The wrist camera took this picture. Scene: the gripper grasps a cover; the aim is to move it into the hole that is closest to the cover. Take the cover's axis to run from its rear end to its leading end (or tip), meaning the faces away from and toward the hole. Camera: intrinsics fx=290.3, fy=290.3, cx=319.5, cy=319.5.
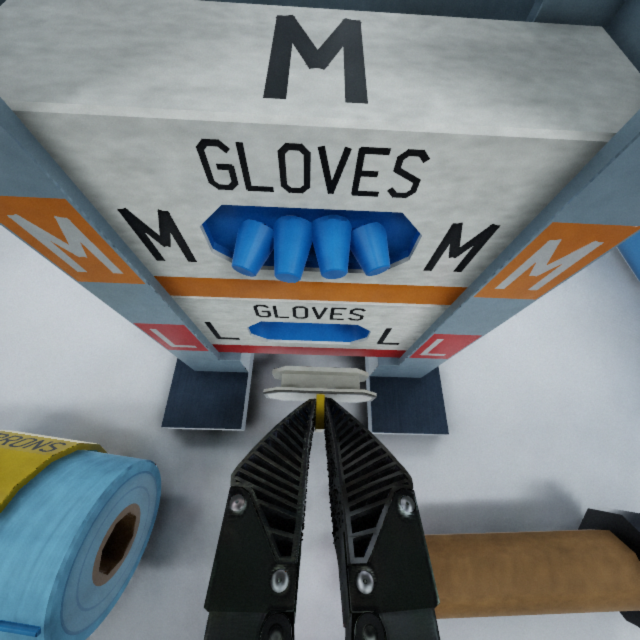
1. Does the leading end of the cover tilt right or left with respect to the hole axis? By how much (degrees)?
0°
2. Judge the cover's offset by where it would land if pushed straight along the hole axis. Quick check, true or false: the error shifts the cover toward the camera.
False
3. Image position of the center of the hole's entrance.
(309, 333)
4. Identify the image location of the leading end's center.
(320, 373)
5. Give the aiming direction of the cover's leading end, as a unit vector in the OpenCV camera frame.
[0.02, -0.91, 0.42]
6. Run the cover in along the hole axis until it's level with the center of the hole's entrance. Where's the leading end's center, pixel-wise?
(320, 349)
